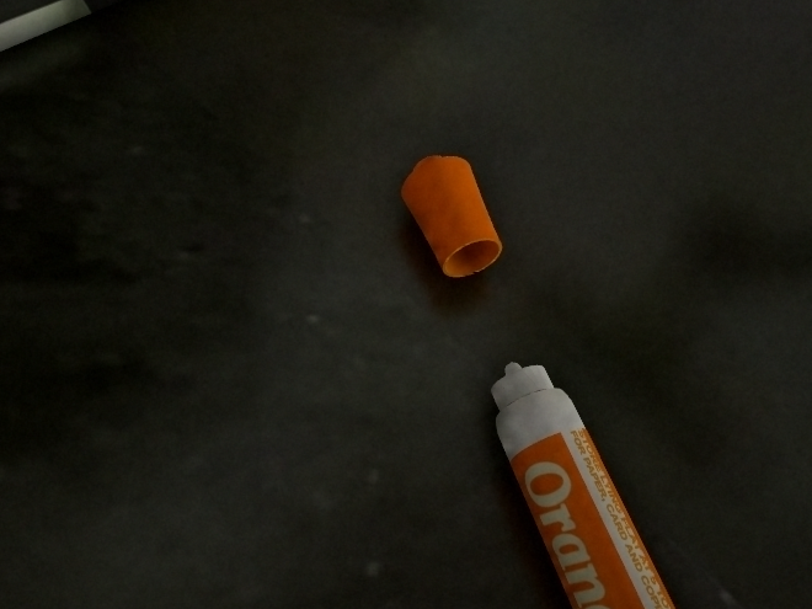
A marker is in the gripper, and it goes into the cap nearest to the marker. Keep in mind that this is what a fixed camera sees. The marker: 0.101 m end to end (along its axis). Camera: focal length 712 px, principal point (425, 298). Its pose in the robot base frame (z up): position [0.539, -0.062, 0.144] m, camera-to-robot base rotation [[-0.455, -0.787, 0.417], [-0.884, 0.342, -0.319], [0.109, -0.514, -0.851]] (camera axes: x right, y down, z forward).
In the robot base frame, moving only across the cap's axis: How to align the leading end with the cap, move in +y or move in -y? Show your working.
Move right ≈ 2.5 mm, along [-0.11, -0.92, 0.38]
Move away from the camera ≈ -0.1 mm, along [-0.04, -0.38, -0.92]
y: 2.5 × -0.92 + -0.1 × -0.38 = -2.3 mm
Answer: -y

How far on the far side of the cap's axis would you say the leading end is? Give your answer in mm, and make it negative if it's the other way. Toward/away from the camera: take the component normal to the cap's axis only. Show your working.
Leading end at (509, 363), cap at (472, 258)
Gap along the axis ≈ 27.0 mm
Pushed straight in, it lands at (462, 263)
Its miss has a component of 0.3 px away from the camera
Scale that way ≈ 2.03 px/mm
Offset = 0.3 / 2.03 = 0.1 mm
Answer: 0.1

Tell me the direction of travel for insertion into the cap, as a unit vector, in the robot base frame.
[0.99, -0.11, 0.00]

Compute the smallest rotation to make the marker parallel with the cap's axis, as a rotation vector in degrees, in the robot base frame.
[0, 0, 0]

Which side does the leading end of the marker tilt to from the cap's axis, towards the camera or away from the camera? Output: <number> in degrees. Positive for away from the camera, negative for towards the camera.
1

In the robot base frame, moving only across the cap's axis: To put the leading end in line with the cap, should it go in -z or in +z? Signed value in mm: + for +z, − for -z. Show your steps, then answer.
Move right ≈ 2.5 mm, along [-0.11, -0.92, 0.38]
Move away from the camera ≈ -0.1 mm, along [-0.04, -0.38, -0.92]
z: 2.5 × 0.38 + -0.1 × -0.92 = 1.0 mm
Answer: 1.0

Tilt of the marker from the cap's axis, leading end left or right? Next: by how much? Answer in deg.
0°

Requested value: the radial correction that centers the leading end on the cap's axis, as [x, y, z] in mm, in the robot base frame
[-0.3, -2.2, 1.1]
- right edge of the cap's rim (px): (499, 245)
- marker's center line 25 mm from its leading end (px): (560, 471)
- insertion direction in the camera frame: [-0.35, -0.82, 0.45]
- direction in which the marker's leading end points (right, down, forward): [-0.35, -0.82, 0.46]
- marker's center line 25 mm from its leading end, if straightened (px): (560, 471)
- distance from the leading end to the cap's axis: 2.5 mm
